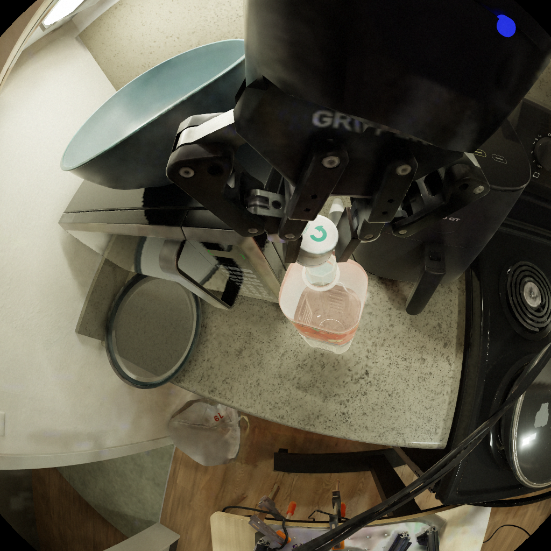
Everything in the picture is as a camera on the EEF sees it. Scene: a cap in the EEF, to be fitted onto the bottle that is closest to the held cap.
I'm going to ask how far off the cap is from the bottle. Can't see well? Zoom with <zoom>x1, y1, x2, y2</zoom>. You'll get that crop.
<zoom>270, 200, 370, 300</zoom>
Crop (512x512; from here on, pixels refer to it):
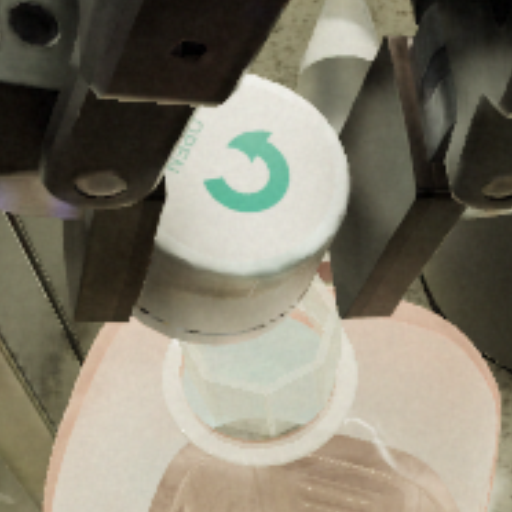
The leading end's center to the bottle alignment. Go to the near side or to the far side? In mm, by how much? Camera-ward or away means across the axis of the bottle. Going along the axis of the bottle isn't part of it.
near side, 2.8 mm
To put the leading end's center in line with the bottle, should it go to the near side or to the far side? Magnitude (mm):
near side, 2.8 mm
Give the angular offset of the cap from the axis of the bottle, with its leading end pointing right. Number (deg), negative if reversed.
-14
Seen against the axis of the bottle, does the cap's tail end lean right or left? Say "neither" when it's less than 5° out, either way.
right
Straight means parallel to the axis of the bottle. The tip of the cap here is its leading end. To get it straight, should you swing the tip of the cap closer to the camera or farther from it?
closer
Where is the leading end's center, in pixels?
(205,245)
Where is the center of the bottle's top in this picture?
(258,318)
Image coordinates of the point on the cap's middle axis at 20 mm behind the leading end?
(229,178)
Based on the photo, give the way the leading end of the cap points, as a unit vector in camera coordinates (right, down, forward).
[-0.02, 0.32, 0.95]
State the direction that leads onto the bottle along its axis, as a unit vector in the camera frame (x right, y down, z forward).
[0.23, 0.39, 0.89]
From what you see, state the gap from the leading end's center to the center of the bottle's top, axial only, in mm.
20.2 mm
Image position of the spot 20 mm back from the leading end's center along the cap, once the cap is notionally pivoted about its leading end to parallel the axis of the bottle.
(188,167)
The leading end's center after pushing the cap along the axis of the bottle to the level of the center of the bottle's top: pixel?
(220,309)
